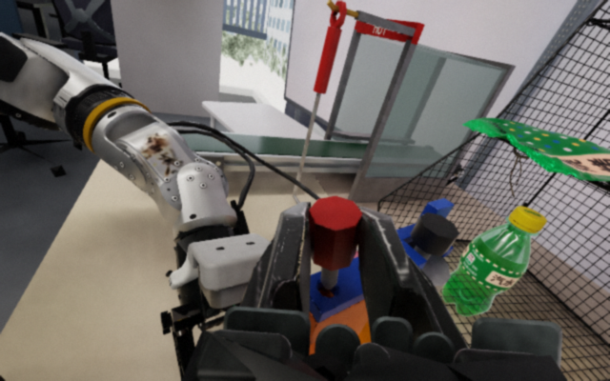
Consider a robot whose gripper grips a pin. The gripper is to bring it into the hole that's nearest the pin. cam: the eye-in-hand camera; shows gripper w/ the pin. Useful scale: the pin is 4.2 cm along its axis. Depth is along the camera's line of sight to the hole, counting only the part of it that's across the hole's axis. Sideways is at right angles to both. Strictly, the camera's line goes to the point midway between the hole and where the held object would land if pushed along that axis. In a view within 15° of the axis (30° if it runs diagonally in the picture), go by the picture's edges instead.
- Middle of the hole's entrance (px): (327, 287)
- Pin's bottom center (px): (328, 285)
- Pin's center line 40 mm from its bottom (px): (335, 215)
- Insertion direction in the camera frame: [-0.22, 0.83, 0.51]
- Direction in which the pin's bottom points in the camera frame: [-0.01, 0.81, 0.58]
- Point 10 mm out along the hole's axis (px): (334, 272)
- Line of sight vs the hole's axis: 41.7°
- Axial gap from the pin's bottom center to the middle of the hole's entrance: 1 mm
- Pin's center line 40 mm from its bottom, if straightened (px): (358, 212)
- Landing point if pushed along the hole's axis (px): (327, 287)
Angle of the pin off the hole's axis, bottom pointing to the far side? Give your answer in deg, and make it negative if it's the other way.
8.5
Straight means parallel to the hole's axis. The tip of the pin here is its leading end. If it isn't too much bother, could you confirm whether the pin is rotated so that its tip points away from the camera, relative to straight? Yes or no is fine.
Yes
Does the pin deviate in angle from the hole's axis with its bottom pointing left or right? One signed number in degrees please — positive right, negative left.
9.8
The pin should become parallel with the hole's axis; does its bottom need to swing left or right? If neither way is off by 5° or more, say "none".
Left
